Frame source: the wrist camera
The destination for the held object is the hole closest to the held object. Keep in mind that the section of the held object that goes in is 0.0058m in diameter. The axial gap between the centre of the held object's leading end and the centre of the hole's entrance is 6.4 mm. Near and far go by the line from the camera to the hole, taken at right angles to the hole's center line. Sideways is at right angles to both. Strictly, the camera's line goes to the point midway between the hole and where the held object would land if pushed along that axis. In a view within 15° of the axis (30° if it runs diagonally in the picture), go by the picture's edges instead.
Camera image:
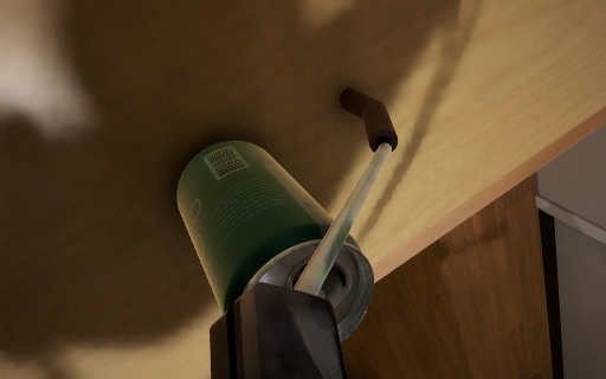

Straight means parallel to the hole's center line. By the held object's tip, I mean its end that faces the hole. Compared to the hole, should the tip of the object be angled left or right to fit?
Left.
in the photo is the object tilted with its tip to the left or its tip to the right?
right
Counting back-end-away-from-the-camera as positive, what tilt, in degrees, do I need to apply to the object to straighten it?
12 degrees
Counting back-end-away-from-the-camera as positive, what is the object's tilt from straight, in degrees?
-12 degrees
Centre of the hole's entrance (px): (383, 142)
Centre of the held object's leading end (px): (385, 149)
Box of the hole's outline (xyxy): [376, 135, 391, 148]
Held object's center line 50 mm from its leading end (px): (358, 197)
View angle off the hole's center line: 27 degrees
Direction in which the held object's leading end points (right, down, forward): [0.34, -0.41, 0.85]
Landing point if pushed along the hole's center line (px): (383, 142)
